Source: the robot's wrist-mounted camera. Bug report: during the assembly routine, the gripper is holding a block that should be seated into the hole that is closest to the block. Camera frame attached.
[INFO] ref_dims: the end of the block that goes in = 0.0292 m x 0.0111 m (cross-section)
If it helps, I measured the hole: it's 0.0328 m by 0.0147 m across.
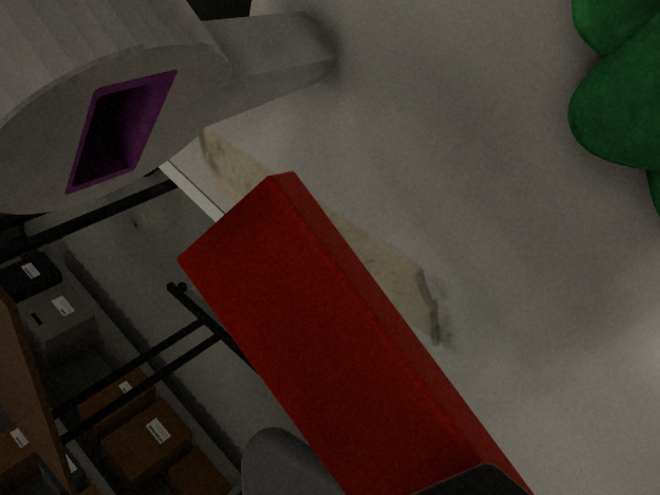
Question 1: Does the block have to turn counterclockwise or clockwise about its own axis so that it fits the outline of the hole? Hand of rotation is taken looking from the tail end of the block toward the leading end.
Counterclockwise

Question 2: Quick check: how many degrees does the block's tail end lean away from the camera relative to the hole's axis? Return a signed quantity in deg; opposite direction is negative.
1
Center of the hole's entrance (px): (117, 136)
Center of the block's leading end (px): (233, 214)
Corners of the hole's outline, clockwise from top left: (97, 96), (169, 78), (132, 166), (71, 188)
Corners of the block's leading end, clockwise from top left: (173, 259), (267, 173), (293, 168), (204, 247)
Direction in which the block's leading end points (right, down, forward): [-0.60, -0.80, 0.04]
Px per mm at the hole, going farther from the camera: 2.2
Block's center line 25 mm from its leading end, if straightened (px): (303, 313)
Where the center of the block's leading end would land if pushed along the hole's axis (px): (160, 110)
